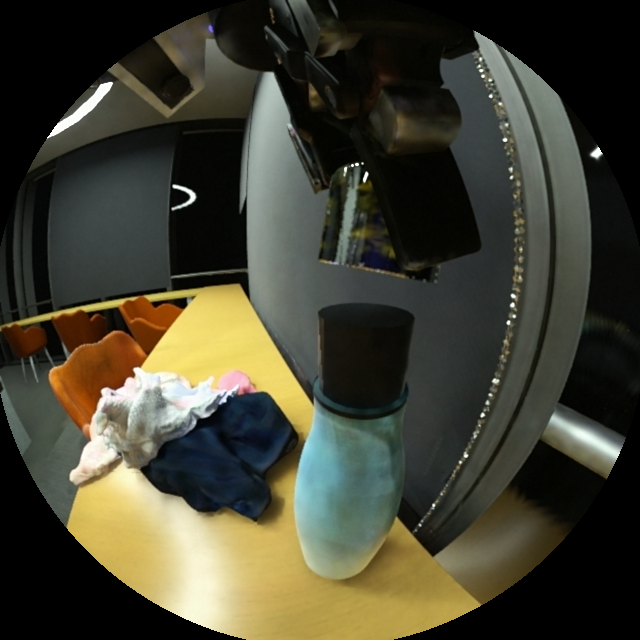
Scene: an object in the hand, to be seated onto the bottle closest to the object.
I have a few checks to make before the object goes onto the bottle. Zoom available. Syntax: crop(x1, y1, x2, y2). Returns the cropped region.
crop(250, 170, 490, 410)
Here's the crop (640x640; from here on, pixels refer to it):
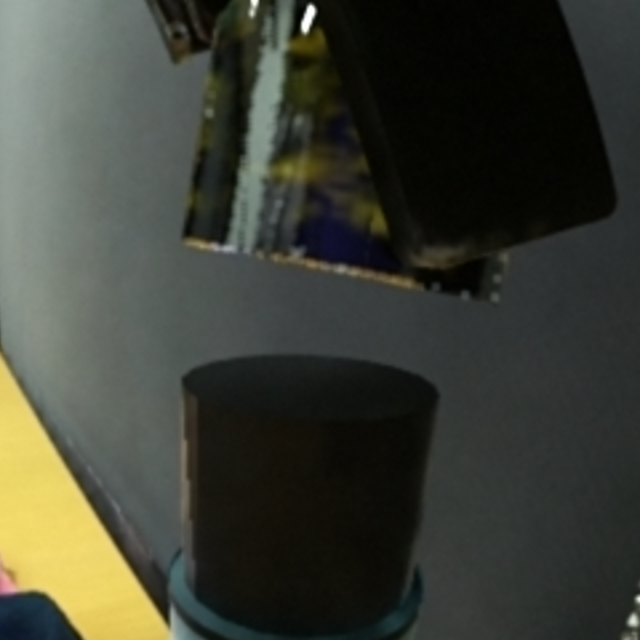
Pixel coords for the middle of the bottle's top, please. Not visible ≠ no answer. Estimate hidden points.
[310, 379]
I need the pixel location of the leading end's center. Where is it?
[340, 272]
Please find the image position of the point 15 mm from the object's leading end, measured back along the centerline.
[360, 151]
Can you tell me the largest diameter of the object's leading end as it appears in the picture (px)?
324 px
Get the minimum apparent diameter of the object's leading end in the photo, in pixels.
9 px
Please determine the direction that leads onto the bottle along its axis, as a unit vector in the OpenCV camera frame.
[0.01, 0.96, 0.27]
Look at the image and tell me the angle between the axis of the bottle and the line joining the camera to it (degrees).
77 deg
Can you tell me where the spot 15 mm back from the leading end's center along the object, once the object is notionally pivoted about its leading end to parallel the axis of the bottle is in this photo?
[341, 148]
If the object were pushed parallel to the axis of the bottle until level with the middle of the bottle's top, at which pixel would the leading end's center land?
[335, 385]
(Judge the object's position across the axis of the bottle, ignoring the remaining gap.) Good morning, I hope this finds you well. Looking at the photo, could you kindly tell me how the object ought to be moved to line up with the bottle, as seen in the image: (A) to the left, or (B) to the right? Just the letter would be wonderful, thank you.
A
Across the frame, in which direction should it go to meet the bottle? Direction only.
left
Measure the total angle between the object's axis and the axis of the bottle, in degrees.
9 deg
